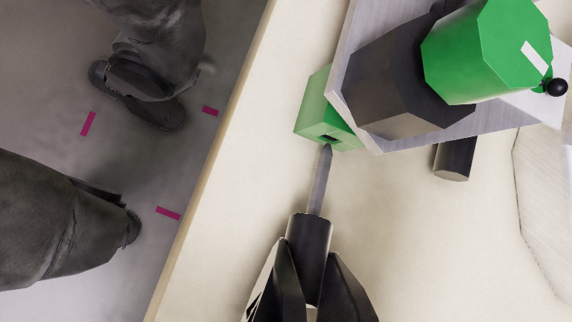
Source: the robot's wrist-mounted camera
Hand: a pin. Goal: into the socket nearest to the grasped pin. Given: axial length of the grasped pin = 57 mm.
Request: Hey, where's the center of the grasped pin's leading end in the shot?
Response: [328, 143]
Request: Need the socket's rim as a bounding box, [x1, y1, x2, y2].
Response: [318, 134, 340, 142]
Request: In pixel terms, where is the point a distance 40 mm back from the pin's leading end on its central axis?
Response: [305, 250]
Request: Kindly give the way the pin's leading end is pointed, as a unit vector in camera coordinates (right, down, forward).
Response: [0.23, -0.90, 0.37]
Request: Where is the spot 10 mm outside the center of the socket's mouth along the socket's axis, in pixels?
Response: [322, 164]
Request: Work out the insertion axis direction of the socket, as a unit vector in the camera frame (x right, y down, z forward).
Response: [0.29, -0.93, 0.21]
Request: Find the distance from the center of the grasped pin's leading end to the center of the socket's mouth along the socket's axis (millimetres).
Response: 2.0 mm
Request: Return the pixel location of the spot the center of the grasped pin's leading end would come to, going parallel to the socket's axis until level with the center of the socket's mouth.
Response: [329, 138]
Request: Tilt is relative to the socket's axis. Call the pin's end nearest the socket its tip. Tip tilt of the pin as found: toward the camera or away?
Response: As found, the tip is tilted 9.7° away from the camera.
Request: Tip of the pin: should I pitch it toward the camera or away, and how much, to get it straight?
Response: Toward, 9.7°
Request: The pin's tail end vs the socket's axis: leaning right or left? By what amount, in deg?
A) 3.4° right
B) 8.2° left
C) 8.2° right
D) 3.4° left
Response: A
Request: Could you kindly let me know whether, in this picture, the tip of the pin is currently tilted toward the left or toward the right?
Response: The tip is tilted toward the left.
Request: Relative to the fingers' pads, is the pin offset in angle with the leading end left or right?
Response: right
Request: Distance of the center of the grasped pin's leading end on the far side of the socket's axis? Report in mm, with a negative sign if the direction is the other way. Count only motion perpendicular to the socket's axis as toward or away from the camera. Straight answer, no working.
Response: -0.1
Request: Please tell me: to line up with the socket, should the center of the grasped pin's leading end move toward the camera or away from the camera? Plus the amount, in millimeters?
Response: away, 0.1 mm
